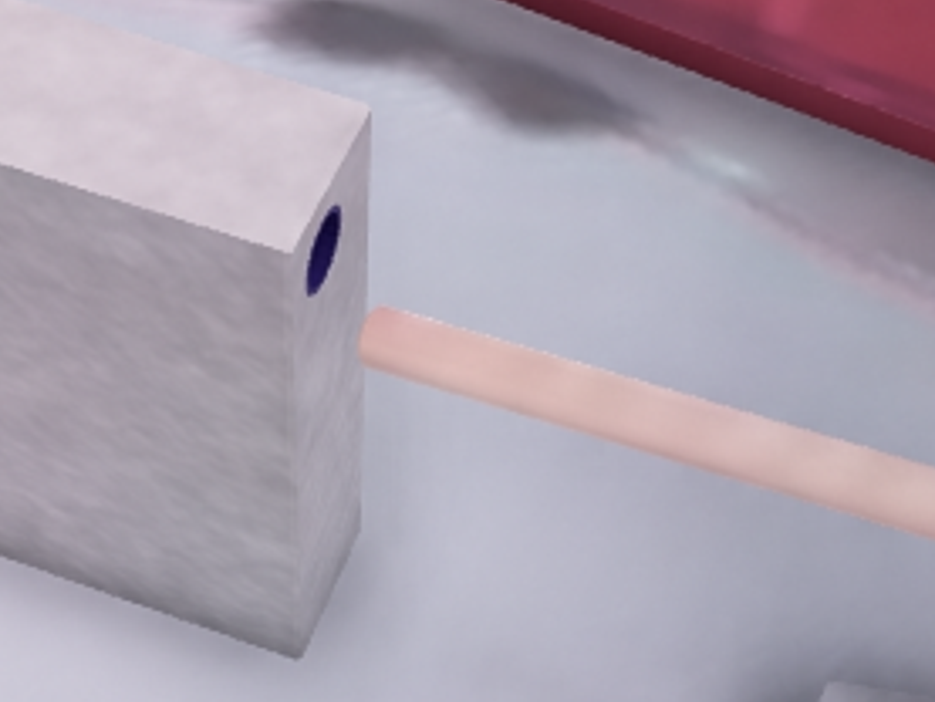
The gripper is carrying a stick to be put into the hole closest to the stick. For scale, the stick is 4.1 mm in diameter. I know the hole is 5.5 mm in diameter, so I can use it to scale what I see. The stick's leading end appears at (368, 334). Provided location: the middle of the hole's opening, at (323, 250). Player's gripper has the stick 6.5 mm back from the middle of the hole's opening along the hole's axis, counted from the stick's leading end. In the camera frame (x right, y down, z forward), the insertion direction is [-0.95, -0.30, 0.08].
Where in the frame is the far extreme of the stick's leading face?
(379, 337)
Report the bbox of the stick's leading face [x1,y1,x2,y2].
[354, 303, 383, 365]
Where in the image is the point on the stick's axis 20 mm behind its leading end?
(663, 422)
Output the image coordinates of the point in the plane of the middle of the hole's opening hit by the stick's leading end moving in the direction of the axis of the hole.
(273, 304)
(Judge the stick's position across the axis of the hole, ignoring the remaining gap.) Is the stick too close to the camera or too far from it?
Too close
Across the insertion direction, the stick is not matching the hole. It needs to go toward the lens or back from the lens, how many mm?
Back from the lens, 8 mm.
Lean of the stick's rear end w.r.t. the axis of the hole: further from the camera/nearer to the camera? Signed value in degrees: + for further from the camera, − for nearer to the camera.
-8
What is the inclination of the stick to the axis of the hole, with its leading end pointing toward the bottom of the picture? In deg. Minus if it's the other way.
1
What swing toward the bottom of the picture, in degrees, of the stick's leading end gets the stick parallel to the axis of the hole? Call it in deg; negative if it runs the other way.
-1
